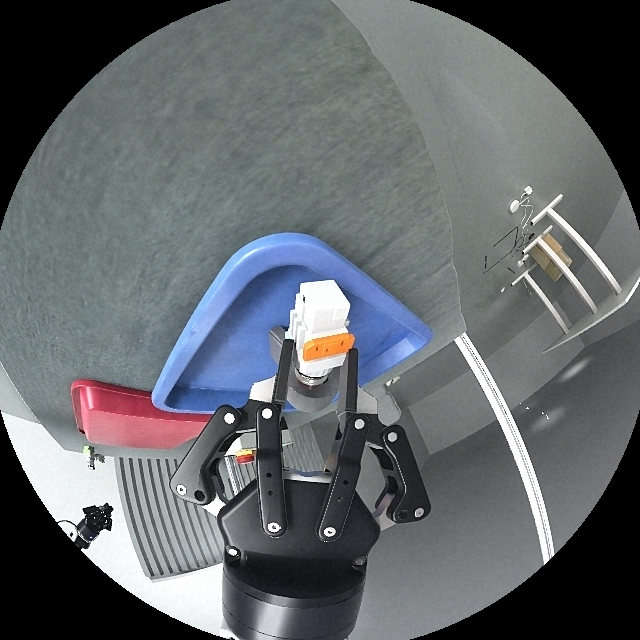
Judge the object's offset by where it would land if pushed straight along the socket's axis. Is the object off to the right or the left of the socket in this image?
The left
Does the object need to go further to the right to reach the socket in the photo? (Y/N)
Y
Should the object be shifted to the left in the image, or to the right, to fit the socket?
It should be shifted to the right.
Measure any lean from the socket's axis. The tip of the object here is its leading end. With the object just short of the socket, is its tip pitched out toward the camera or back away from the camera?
Out toward the camera
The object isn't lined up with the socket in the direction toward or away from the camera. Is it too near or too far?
Too near
